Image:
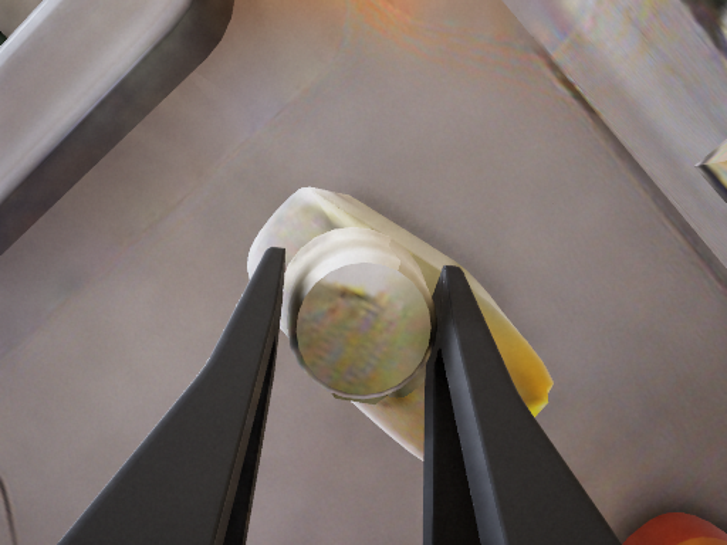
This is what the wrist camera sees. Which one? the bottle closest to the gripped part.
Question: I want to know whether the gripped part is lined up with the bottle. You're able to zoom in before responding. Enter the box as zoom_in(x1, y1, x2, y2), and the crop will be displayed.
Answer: zoom_in(140, 60, 500, 420)
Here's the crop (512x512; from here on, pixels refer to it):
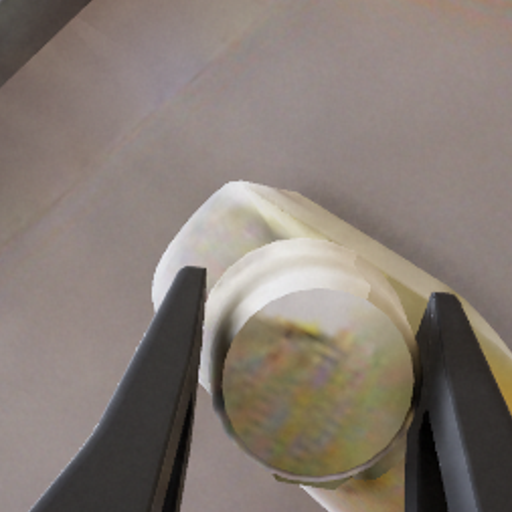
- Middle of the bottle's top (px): (315, 418)
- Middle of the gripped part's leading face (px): (302, 341)
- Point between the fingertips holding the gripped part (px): (315, 303)
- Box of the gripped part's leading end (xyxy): [197, 237, 405, 441]
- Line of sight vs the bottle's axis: 12°
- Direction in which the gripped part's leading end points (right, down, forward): [-0.09, -0.15, 0.98]
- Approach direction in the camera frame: [0.08, -0.08, 0.99]
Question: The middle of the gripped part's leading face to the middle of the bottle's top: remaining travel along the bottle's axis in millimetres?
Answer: Can't tell exactly when looking along the axis: roughly 12 to 30 mm. A side view would settle it.
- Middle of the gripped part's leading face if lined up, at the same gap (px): (304, 443)
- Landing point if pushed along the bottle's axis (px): (314, 327)
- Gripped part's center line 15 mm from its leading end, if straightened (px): (290, 355)
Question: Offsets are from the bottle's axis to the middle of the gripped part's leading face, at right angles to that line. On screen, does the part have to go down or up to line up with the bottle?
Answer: Down
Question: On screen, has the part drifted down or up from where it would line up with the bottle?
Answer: Up
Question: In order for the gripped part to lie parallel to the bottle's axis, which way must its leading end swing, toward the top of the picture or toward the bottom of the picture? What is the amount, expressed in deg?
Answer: 4° down
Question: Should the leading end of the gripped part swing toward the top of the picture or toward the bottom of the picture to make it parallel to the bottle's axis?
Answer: Down
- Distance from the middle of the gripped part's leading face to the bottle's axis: 15 mm
